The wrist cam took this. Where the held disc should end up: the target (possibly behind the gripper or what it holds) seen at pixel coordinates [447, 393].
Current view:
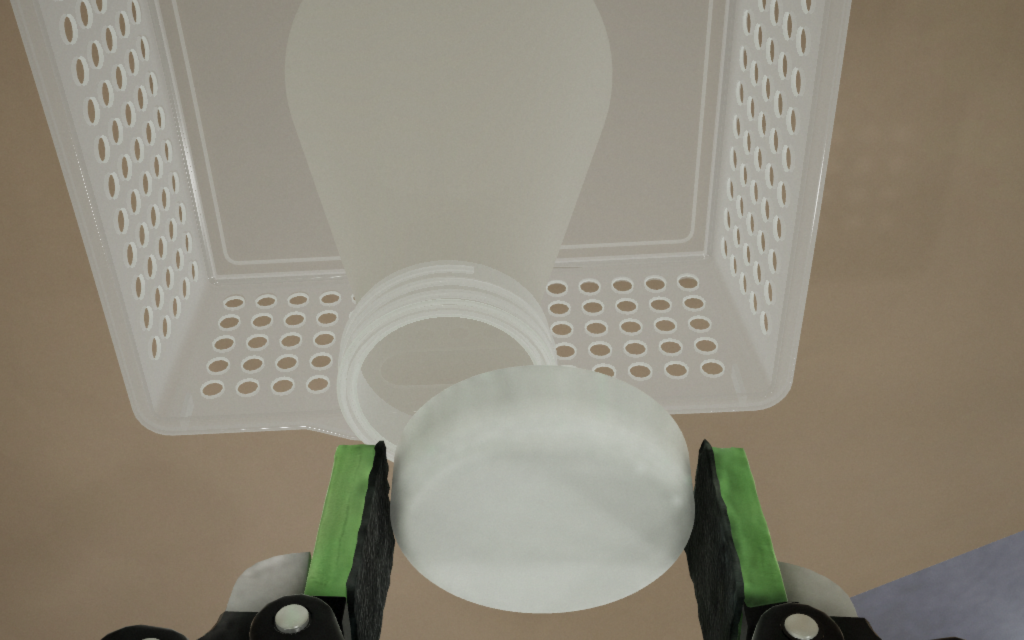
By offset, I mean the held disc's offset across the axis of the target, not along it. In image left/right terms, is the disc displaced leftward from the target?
No
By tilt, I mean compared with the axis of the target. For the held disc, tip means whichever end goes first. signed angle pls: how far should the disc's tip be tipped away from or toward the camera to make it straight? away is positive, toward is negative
+6°
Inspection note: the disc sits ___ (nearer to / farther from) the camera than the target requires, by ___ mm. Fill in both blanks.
Nearer to, 5.2 mm
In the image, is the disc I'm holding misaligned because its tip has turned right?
Yes
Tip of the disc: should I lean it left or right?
Left.
